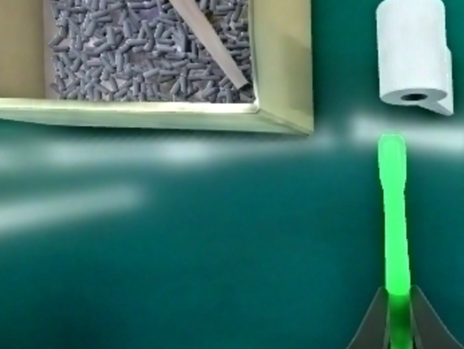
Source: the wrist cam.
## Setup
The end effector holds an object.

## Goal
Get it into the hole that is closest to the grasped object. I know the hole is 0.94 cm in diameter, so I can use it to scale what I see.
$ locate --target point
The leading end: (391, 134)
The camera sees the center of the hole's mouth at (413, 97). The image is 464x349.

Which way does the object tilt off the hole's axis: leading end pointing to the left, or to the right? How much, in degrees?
0°
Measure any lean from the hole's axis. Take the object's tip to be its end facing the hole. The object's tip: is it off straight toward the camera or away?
Toward, by 8°.
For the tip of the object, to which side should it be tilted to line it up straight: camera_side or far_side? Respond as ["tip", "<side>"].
["tip", "far_side"]
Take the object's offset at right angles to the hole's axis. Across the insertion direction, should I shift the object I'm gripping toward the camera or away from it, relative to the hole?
I should shift it away from the camera.
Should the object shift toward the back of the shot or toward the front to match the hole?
Toward the back
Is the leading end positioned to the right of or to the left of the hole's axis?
Left
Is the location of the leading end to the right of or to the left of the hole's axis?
Left
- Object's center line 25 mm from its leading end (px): (394, 211)
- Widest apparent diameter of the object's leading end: 22 px
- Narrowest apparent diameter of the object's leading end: 0 px
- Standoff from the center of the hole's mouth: 13 mm
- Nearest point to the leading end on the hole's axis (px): (415, 135)
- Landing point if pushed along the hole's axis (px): (389, 94)
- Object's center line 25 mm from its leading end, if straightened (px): (394, 213)
